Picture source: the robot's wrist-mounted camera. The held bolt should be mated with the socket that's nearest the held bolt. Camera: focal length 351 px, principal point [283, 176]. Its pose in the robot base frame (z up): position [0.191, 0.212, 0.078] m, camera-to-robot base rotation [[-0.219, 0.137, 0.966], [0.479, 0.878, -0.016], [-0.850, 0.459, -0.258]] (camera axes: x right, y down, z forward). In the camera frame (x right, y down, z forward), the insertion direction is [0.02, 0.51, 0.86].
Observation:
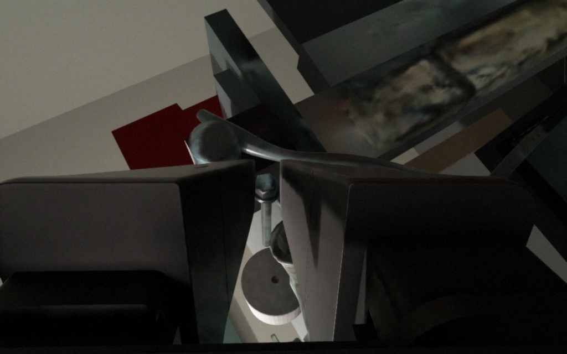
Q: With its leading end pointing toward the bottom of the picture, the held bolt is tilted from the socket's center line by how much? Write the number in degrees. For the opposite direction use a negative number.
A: 0

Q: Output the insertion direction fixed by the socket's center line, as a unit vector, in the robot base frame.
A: [0.90, 0.44, 0.00]

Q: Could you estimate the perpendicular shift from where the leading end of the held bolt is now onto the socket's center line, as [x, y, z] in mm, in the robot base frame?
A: [-0.3, 0.6, -1.6]

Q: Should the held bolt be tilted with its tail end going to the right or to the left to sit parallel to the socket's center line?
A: left

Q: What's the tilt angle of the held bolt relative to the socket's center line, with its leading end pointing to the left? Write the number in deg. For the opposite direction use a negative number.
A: 3

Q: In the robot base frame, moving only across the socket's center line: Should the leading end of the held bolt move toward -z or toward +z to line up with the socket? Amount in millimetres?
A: -z, 1.6 mm

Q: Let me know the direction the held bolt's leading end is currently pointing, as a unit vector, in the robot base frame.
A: [0.91, 0.42, 0.05]

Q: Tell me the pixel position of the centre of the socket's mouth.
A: [275, 279]

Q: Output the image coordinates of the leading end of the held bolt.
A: [266, 243]

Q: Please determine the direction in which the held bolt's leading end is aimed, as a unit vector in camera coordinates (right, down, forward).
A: [-0.04, 0.52, 0.86]

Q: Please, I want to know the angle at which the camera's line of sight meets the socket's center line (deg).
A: 15°

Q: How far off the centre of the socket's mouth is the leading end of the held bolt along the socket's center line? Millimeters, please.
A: Hard to tell from nearly end-on: probably 52 to 77 mm. A side view would help.

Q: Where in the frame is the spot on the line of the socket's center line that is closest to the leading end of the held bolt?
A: [270, 242]

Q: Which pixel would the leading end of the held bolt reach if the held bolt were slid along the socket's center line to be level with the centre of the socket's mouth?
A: [272, 280]
